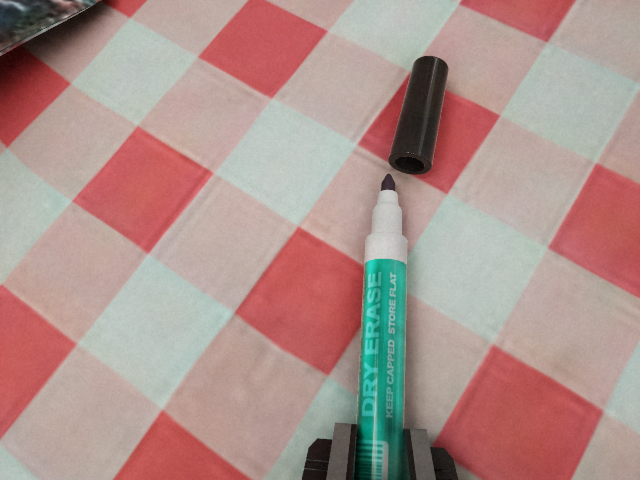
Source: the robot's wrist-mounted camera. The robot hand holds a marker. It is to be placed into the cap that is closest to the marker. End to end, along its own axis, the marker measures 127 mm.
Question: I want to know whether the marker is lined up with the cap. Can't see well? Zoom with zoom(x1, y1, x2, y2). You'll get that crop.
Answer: zoom(340, 130, 460, 250)
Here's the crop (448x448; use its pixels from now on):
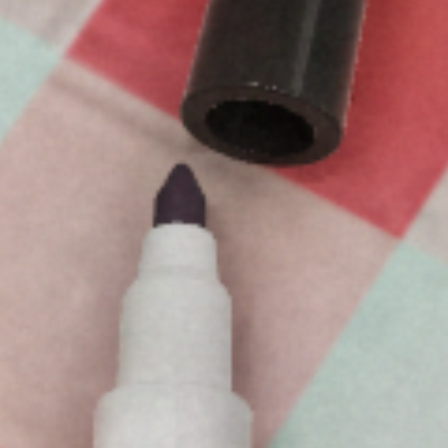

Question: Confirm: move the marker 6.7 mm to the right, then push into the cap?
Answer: Not yet. Tilt the marker's back end 10 degrees to the left and 3 degrees away from the viewer, pivoting on its leading end. Then make that move, and slide it straight in.
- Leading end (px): (181, 165)
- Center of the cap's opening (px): (259, 128)
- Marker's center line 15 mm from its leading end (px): (177, 301)
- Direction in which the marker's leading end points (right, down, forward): [0.08, -0.92, 0.38]
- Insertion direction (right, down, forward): [0.24, -0.92, 0.31]
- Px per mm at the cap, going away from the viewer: 4.7
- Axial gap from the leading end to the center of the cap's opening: 5.4 mm
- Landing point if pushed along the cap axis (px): (192, 117)
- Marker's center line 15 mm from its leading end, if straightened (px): (150, 301)
